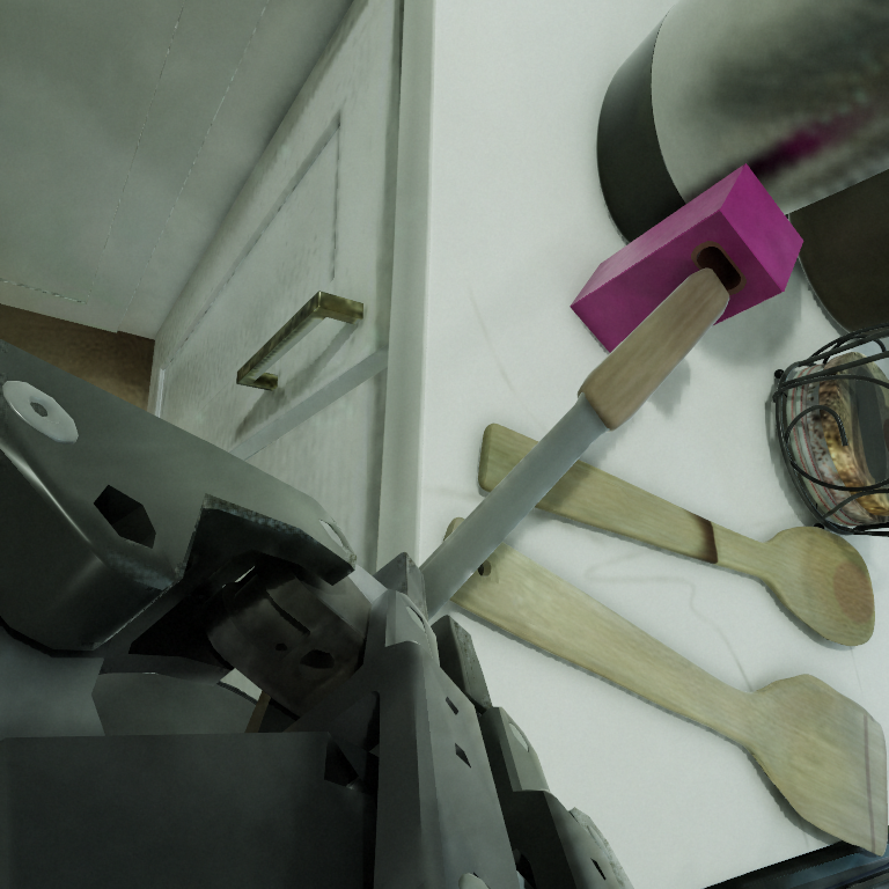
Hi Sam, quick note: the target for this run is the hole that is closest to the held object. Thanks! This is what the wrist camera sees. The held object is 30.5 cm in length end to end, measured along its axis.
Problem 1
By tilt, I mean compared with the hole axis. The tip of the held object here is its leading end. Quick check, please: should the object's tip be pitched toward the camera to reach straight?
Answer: Yes
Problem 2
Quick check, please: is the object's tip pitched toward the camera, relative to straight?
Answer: No
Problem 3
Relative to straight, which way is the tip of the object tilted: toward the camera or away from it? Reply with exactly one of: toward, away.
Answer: away
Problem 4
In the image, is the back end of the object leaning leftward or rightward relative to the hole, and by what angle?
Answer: Leftward, 9°
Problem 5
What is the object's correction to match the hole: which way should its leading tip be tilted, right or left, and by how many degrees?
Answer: Left, 9 degrees
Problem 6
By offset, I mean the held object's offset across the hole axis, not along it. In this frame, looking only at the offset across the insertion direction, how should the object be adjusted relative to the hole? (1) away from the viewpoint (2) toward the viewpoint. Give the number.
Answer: 2
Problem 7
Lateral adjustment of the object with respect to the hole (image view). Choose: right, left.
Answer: Left
